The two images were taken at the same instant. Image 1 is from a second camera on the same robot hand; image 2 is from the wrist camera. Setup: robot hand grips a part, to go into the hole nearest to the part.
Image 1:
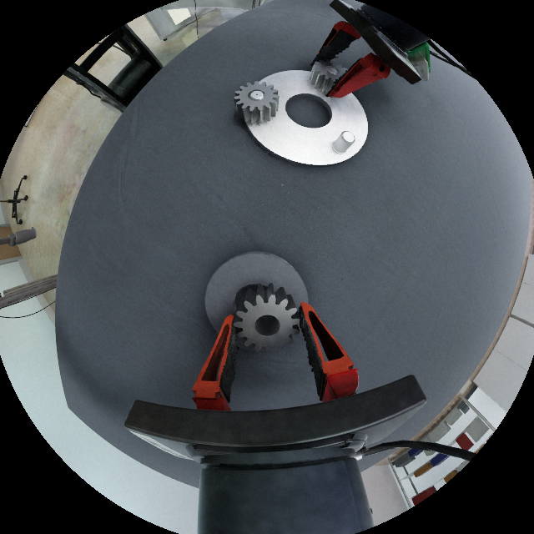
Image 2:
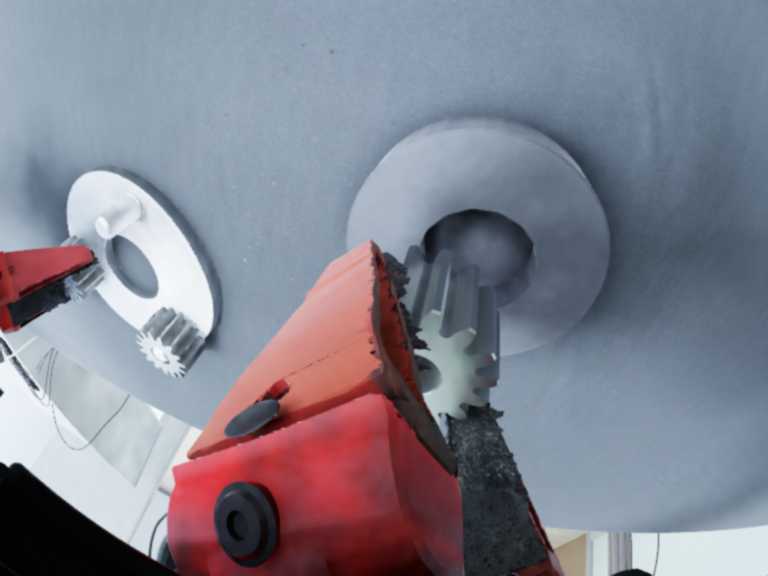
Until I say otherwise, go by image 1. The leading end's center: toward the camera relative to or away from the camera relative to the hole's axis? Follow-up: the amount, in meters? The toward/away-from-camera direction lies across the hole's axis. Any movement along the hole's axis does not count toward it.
Toward, 0.011 m
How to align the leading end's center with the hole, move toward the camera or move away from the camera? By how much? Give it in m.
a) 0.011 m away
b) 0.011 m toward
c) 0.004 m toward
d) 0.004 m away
a
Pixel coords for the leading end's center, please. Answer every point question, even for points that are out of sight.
[266, 310]
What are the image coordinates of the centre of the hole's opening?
[255, 306]
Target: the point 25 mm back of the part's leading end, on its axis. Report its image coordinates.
[267, 325]
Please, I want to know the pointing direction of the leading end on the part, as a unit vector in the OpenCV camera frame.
[-0.02, -0.19, 0.98]
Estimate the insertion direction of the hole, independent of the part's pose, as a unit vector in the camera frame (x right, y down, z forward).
[0.00, -0.17, 0.99]
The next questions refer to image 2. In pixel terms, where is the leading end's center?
[424, 309]
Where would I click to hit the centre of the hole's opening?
[476, 264]
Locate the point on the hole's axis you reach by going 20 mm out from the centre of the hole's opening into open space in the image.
[474, 298]
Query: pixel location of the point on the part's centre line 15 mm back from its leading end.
[416, 346]
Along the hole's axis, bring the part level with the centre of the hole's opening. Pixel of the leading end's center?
[439, 248]
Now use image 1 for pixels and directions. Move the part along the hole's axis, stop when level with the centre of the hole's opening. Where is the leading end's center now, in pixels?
[266, 295]
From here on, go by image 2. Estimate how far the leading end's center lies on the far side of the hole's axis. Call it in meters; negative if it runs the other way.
-0.004
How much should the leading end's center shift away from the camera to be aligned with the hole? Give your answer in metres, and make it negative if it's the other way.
0.004
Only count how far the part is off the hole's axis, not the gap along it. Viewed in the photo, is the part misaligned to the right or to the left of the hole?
Left
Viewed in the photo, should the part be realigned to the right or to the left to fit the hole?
Right
